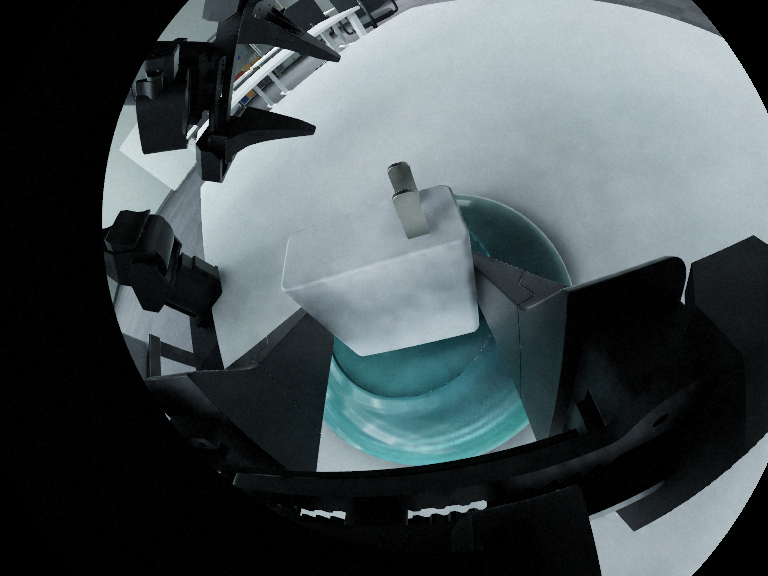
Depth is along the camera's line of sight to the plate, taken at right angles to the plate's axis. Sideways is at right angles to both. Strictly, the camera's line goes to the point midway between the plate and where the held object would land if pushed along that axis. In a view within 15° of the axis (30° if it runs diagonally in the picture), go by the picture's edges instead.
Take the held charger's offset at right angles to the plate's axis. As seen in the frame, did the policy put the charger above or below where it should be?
Below
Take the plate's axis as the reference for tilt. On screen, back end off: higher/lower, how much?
Higher, 10°
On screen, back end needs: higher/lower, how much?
Lower, 10°
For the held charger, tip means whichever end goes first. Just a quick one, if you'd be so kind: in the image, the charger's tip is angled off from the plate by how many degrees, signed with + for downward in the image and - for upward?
+10°
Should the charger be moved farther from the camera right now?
Yes
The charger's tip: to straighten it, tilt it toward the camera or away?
Toward, by 3°.
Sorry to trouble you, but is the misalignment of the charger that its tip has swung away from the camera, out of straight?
Yes
